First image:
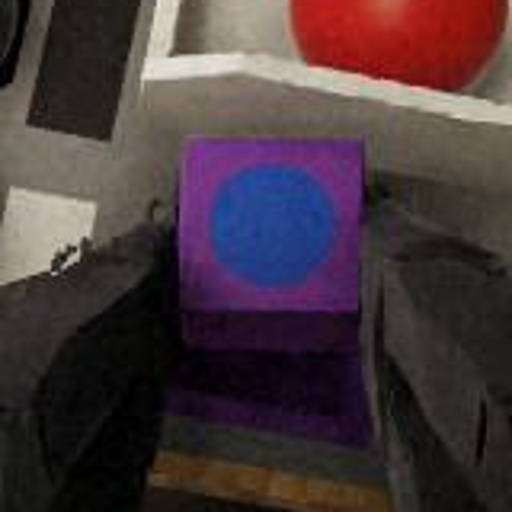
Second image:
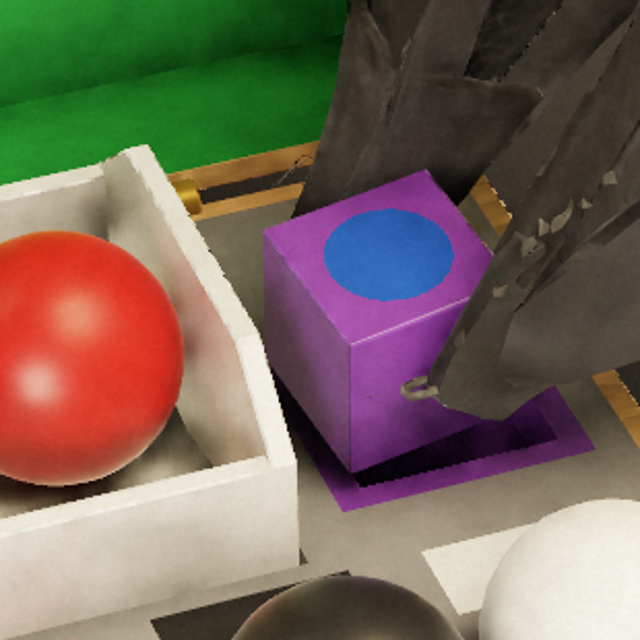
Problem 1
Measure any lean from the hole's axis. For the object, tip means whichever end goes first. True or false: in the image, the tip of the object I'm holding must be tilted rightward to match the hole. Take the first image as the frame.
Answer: False
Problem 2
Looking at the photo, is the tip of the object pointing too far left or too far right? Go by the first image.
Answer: It's pointing too far right.
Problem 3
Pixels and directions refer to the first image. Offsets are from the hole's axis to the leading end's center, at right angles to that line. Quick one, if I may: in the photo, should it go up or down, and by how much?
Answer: Down, 5 mm
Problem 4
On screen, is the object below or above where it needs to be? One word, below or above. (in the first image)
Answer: above
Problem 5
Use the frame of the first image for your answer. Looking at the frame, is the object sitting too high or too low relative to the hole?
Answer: Too high
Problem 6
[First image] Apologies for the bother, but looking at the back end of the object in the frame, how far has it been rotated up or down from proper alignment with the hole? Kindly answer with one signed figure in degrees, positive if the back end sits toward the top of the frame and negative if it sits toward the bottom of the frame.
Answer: +4°
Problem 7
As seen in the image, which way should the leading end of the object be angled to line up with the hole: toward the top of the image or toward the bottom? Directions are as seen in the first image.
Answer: top
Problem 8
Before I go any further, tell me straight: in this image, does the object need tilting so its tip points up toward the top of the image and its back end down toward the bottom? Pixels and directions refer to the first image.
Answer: Yes
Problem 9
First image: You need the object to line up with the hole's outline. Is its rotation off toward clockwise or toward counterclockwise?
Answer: It's off toward counterclockwise.
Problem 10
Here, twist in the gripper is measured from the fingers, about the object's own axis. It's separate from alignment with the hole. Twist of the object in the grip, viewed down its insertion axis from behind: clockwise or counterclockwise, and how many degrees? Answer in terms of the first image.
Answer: Clockwise 2°
